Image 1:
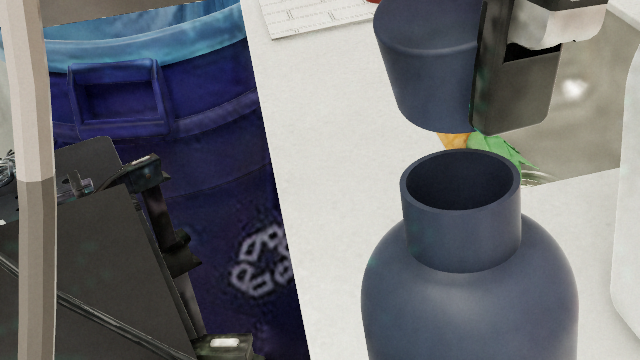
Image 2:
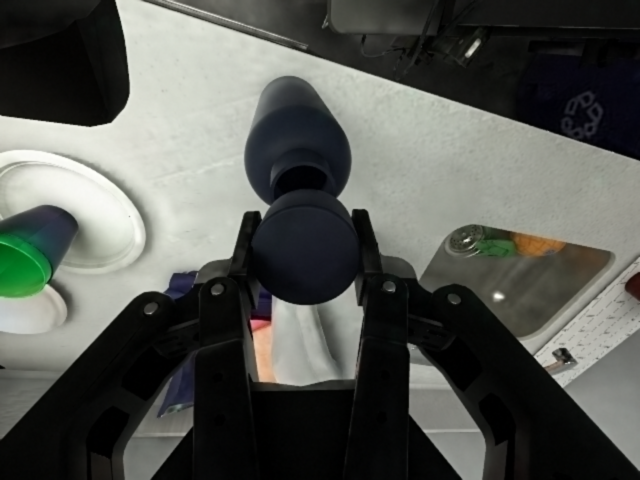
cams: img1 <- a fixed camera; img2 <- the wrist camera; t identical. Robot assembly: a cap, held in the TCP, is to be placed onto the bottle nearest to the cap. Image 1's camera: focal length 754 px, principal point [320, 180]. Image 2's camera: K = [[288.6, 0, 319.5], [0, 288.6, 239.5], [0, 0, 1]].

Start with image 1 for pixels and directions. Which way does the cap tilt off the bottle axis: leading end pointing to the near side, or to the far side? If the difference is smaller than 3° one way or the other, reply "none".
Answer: far side
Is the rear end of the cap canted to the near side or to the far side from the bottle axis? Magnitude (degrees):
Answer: near side, 12°
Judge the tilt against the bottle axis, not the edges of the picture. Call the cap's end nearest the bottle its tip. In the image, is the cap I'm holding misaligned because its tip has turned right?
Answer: Yes
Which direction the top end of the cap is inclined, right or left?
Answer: It is inclined to the left.
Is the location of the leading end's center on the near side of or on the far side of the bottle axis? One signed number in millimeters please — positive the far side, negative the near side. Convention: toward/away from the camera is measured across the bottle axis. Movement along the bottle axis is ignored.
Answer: 2.3
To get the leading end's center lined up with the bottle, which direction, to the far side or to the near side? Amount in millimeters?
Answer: near side, 2.3 mm
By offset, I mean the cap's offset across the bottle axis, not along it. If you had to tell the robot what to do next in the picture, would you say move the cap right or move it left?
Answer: I'd say move it left.
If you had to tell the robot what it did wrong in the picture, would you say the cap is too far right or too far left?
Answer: I'd say it's too far right.
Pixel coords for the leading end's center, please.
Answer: [469, 84]
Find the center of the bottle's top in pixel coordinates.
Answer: [458, 179]
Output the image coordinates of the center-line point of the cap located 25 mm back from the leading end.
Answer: [452, 11]
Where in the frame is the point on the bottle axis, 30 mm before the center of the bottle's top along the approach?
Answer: [453, 91]
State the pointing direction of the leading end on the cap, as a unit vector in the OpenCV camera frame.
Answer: [0.31, 0.68, 0.66]
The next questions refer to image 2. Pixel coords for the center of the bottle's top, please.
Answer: [303, 194]
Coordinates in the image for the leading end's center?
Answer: [307, 233]
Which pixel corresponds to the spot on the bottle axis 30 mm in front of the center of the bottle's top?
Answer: [308, 223]
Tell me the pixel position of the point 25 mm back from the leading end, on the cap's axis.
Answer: [306, 256]
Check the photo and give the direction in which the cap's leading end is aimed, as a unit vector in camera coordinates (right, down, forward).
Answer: [-0.01, -0.38, 0.93]
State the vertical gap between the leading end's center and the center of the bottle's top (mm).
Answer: 30.6 mm
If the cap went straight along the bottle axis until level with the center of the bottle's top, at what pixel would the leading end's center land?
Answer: [303, 202]
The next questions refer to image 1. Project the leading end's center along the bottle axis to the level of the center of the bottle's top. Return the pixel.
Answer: [473, 174]
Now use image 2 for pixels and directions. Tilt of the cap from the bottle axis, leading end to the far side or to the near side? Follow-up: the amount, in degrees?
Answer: far side, 14°
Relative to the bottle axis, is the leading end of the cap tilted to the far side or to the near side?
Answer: far side
